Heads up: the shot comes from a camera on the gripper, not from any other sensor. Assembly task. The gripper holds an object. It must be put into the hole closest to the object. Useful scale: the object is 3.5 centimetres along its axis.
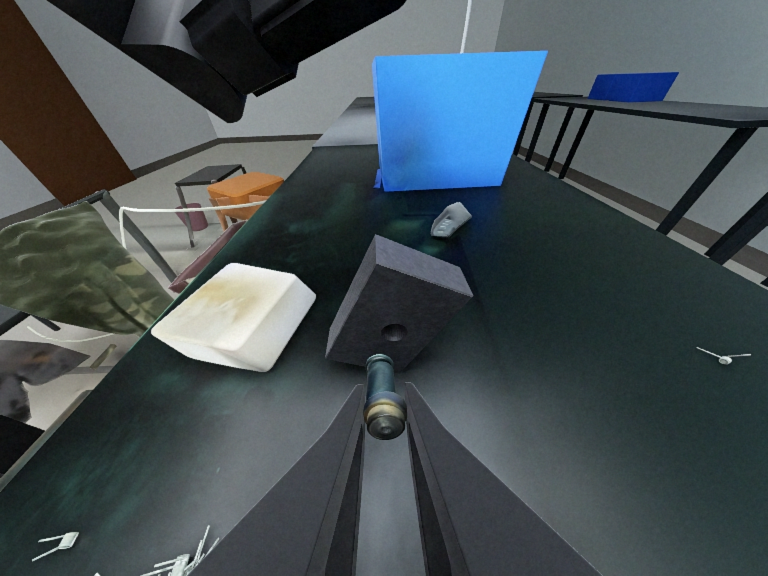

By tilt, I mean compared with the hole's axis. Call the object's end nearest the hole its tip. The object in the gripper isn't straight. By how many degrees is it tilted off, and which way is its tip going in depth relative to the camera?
16°, tip away from the camera

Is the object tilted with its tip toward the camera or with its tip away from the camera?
It's tilted 16° with its tip away from the camera.

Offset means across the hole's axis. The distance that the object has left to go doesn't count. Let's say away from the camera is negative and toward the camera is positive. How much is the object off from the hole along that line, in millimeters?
+3 mm

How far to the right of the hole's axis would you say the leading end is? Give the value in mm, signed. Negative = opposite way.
-9

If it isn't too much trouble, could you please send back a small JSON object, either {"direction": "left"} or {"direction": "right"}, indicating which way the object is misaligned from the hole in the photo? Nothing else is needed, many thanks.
{"direction": "left"}

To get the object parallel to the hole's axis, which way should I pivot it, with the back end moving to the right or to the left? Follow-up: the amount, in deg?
0°
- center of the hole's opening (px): [394, 332]
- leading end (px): [379, 364]
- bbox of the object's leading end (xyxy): [365, 353, 393, 375]
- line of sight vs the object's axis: 43°
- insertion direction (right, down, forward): [-0.04, -0.66, 0.75]
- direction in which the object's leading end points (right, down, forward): [-0.04, -0.42, 0.91]
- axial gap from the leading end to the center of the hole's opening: 22 mm
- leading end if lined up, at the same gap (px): [397, 366]
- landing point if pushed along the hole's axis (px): [378, 330]
